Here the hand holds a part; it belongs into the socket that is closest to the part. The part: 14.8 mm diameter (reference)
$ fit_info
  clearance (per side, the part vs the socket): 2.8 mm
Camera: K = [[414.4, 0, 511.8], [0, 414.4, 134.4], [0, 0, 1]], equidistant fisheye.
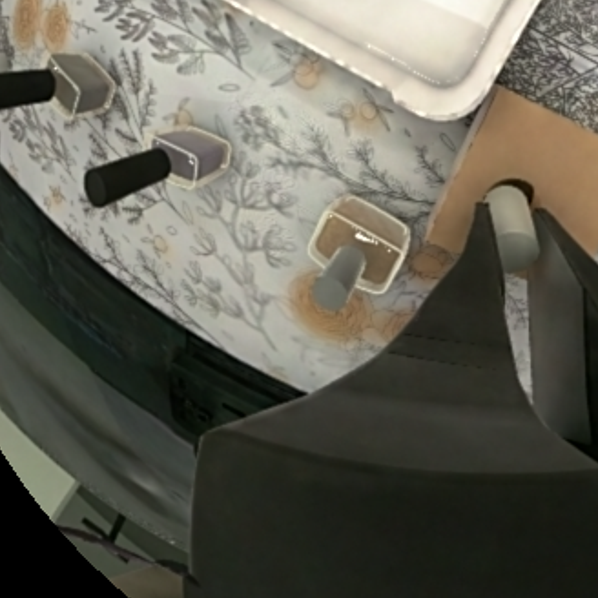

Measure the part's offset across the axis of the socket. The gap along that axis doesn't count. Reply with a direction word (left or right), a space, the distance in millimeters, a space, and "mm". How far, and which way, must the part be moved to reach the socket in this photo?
right 2.1 mm
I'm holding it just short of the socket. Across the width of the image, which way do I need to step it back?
To the right.
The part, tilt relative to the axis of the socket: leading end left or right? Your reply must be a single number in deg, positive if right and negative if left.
4
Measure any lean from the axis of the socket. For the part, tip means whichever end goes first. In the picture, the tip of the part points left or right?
right
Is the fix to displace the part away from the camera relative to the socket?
Yes
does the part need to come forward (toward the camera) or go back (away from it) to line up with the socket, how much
back, 1.7 mm
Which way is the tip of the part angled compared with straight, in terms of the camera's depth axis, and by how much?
Toward the camera, 8°
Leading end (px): (504, 205)
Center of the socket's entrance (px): (511, 206)
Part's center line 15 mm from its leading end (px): (508, 228)
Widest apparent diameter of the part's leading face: 44 px
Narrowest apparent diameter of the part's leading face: 38 px
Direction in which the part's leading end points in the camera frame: [-0.09, -0.31, 0.94]
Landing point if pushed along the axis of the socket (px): (504, 204)
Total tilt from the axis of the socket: 8 deg
